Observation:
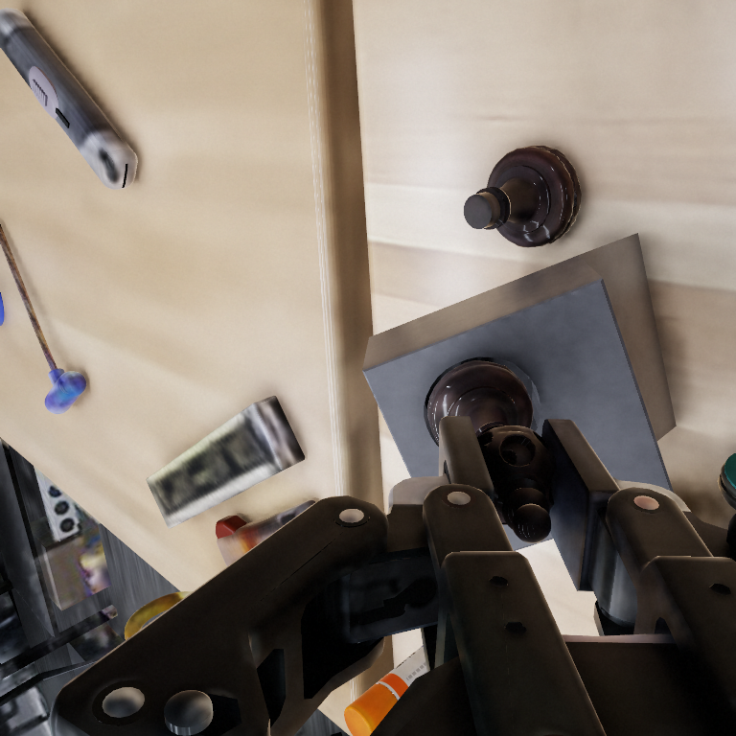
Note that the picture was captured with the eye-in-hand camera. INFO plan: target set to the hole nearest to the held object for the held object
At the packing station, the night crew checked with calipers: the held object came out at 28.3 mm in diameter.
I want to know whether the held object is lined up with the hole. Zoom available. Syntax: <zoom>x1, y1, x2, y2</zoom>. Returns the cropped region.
<zoom>300, 240, 680, 620</zoom>
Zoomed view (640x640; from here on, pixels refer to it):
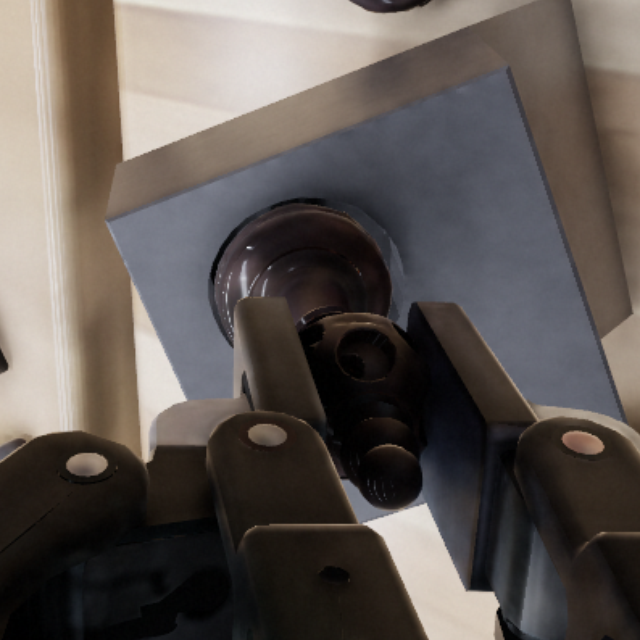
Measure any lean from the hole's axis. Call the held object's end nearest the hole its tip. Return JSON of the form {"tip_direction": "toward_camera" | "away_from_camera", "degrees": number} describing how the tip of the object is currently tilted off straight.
{"tip_direction": "away_from_camera", "degrees": 2.1}
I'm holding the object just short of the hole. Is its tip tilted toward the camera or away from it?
Away from the camera.
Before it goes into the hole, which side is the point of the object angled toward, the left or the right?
It's angled toward the left.
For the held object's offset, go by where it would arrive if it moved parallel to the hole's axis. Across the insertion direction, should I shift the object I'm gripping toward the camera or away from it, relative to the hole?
I should shift it away from the camera.
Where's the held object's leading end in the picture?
(298, 283)
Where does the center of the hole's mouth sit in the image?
(306, 289)
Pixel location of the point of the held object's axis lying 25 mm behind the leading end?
(328, 339)
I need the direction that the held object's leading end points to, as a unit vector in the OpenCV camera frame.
[-0.03, -0.28, 0.96]
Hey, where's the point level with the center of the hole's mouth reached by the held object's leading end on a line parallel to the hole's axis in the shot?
(296, 272)
